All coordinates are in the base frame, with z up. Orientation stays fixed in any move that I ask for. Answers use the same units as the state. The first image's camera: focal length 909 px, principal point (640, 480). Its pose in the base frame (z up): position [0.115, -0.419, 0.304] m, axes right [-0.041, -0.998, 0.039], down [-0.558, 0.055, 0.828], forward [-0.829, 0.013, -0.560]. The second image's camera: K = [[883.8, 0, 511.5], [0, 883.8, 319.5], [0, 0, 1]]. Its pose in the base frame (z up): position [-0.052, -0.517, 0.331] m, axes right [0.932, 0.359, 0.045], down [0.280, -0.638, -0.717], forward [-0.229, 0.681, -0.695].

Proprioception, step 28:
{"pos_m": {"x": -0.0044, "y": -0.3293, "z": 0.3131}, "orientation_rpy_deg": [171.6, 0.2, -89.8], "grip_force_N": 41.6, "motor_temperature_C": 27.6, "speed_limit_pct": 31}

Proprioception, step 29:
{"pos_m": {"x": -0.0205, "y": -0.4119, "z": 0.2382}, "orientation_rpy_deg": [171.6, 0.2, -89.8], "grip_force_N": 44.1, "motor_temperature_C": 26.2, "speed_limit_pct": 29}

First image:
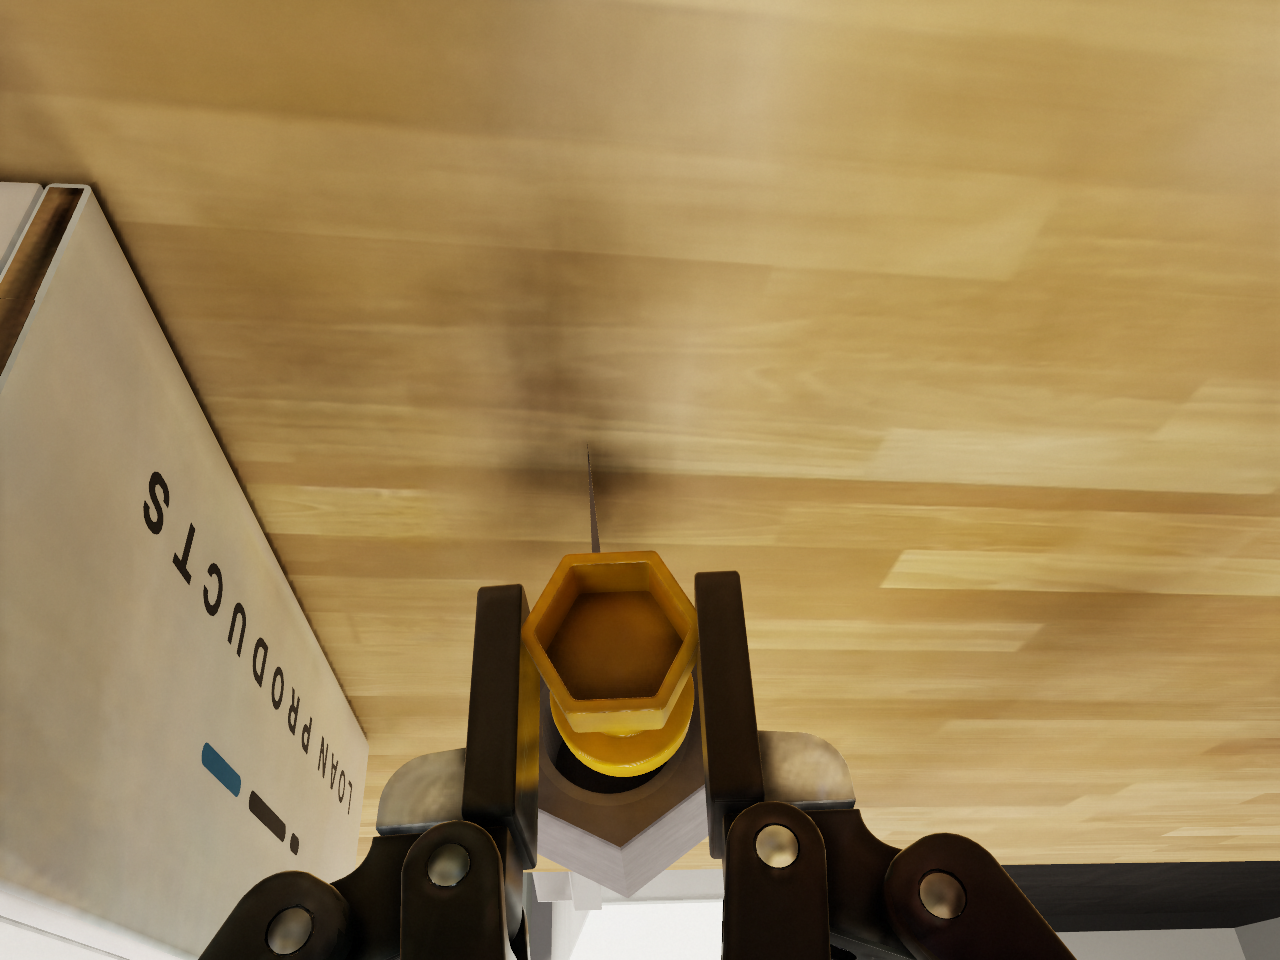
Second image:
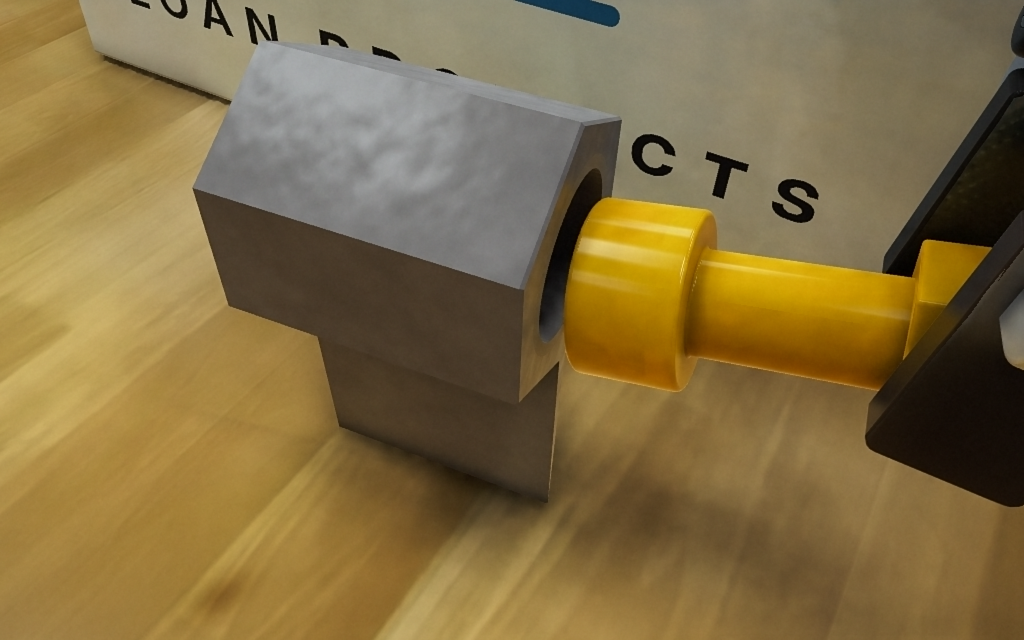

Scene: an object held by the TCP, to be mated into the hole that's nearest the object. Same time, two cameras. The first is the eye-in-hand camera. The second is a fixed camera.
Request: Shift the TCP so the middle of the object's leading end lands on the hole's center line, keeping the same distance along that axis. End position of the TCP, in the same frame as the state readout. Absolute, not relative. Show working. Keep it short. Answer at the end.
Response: Now at {"x": -0.0205, "y": -0.4119, "z": 0.2382}
Move by {"x": 0.0001, "y": 0.0032, "z": 0.0018}
x: -0.0205 + 0.0001 = -0.0204
y: -0.4119 + 0.0032 = -0.4087
z: 0.2382 + 0.0018 = 0.2400
Final answer: {"x": -0.0204, "y": -0.4087, "z": 0.2400}

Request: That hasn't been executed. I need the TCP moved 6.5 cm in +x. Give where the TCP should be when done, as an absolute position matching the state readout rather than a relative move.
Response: {"x": 0.0445, "y": -0.4119, "z": 0.2382}
